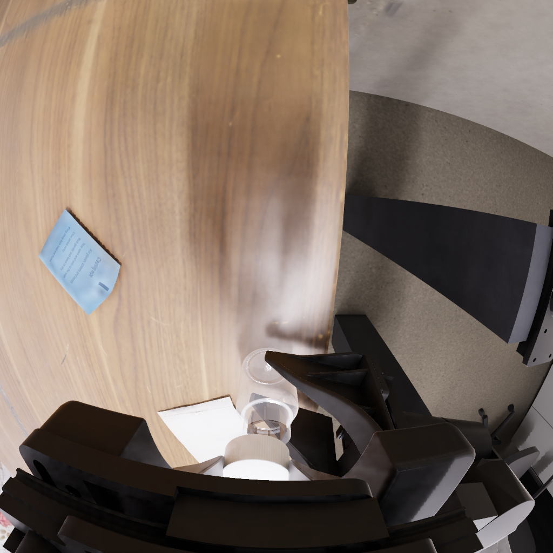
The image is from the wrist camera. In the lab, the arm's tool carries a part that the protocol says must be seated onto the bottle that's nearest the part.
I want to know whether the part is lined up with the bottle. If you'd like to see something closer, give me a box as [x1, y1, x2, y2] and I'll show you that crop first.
[200, 380, 340, 520]
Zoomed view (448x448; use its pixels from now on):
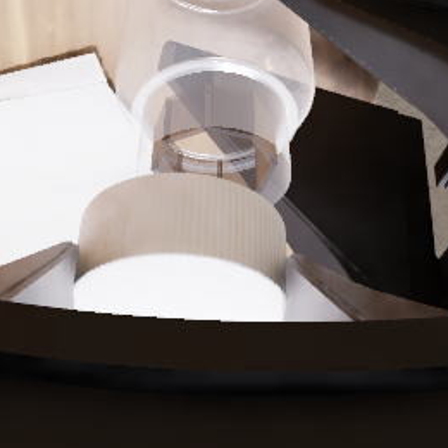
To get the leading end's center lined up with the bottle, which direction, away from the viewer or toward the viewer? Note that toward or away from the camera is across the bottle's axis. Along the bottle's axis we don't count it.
away
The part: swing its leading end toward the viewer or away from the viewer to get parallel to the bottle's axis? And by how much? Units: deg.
0 degrees
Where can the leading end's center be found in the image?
[182, 235]
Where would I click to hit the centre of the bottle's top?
[213, 167]
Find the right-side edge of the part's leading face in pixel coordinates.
[285, 237]
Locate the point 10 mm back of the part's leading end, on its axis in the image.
[180, 278]
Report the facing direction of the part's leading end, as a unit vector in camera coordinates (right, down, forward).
[-0.01, -0.29, 0.96]
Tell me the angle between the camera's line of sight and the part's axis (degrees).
53
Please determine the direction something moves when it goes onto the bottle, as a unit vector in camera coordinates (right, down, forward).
[-0.01, -0.30, 0.95]
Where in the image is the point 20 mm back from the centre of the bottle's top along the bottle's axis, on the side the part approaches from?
[211, 242]
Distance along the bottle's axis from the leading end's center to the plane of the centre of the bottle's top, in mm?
25.2 mm
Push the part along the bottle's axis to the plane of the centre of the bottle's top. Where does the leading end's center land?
[187, 138]
